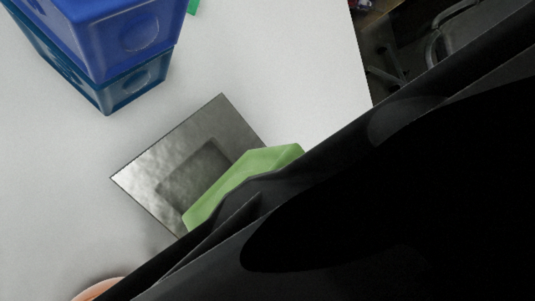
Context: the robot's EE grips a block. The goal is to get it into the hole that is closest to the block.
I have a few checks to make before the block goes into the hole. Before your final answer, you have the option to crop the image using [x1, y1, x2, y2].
[90, 21, 370, 301]
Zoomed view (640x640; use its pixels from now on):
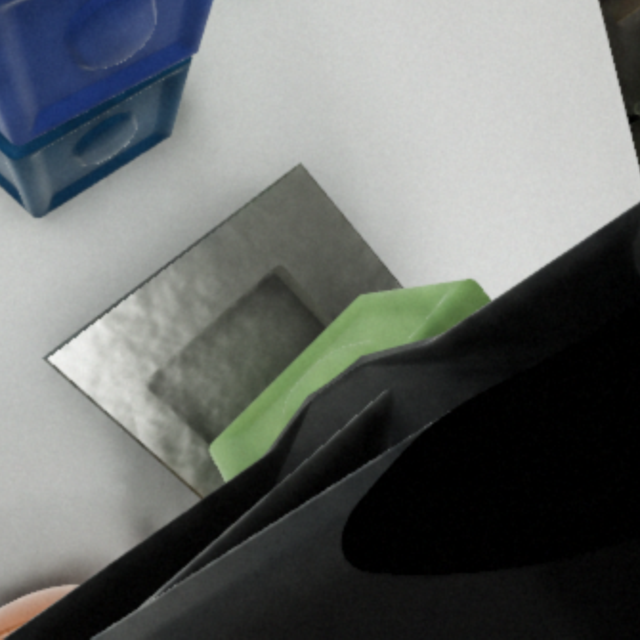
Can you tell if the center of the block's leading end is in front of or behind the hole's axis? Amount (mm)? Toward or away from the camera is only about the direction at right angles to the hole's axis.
12.5 mm behind
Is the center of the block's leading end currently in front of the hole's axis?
No
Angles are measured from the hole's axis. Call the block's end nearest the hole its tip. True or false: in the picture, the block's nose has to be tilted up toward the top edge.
False
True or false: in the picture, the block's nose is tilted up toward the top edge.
True
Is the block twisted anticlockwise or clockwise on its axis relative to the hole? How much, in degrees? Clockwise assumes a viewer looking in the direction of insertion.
1° anticlockwise
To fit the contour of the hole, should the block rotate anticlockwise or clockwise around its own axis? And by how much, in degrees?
1° clockwise
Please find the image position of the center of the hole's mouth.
(278, 379)
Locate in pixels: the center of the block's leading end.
(358, 432)
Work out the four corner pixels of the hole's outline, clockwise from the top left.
(141, 383), (281, 261), (383, 376), (274, 506)
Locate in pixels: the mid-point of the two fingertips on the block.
(409, 446)
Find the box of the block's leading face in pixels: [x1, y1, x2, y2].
[205, 290, 475, 580]
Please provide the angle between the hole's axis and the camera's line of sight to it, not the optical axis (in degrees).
17
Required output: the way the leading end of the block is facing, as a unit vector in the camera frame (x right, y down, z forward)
[-0.46, 0.05, 0.88]
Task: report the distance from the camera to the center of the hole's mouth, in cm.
16.9 cm
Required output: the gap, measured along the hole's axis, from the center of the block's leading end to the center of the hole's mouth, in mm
37.4
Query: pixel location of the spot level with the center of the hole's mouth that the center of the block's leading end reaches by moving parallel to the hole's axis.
(308, 422)
